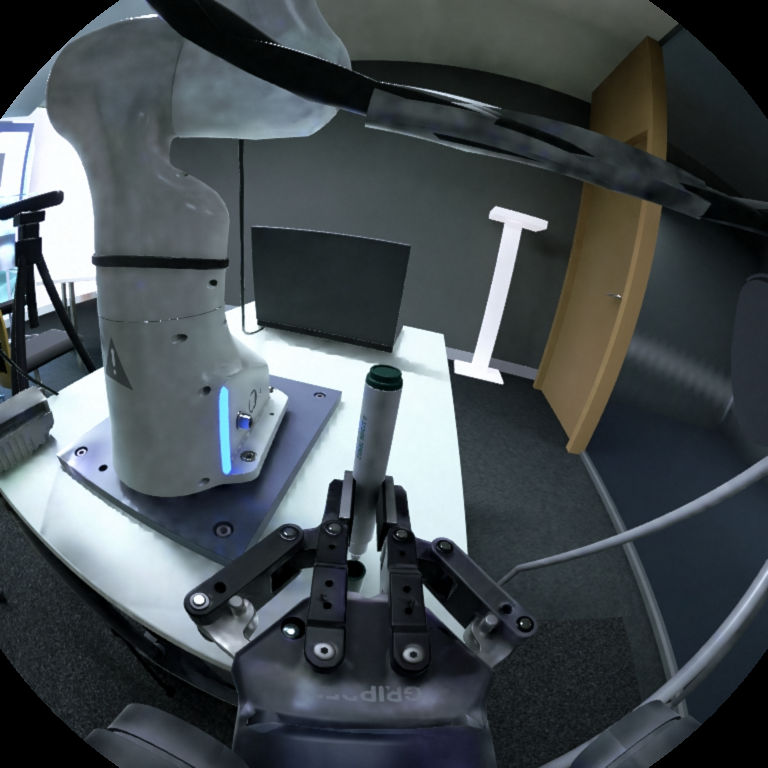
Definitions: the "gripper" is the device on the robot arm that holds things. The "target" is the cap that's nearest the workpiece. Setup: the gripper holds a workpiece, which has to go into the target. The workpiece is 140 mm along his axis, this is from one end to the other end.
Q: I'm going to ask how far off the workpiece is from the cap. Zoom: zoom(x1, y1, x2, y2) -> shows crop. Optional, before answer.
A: zoom(300, 520, 400, 620)
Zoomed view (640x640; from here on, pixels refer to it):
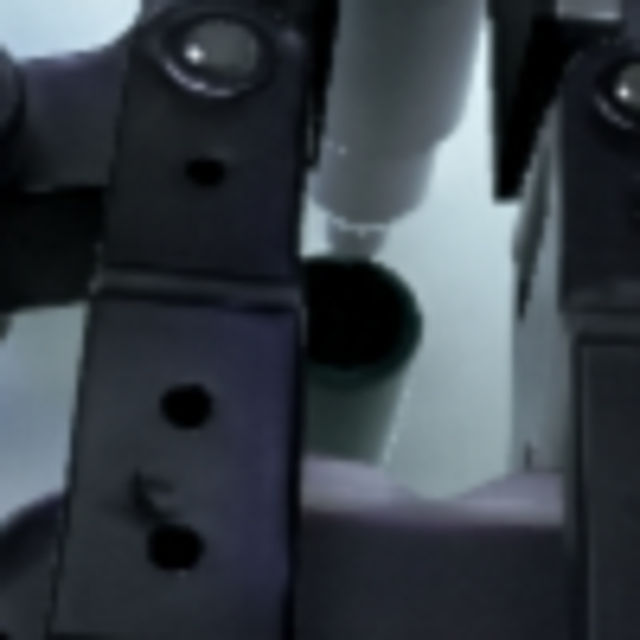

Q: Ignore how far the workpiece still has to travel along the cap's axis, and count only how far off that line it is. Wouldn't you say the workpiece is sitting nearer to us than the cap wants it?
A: No

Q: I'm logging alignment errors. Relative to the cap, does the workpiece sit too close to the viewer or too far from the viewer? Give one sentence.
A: It sits too far from the viewer.

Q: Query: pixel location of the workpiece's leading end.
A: (351, 253)

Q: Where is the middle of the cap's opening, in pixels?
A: (342, 315)

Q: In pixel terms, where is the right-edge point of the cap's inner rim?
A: (407, 327)

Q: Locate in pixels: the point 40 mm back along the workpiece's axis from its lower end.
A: (389, 25)

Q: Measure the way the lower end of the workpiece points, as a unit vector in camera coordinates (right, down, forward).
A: [-0.15, 0.90, 0.42]

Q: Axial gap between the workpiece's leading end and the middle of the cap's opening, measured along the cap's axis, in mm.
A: 3 mm

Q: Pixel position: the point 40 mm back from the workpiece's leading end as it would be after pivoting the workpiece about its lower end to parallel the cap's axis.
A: (394, 26)

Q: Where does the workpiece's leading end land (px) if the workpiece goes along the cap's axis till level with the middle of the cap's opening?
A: (348, 270)
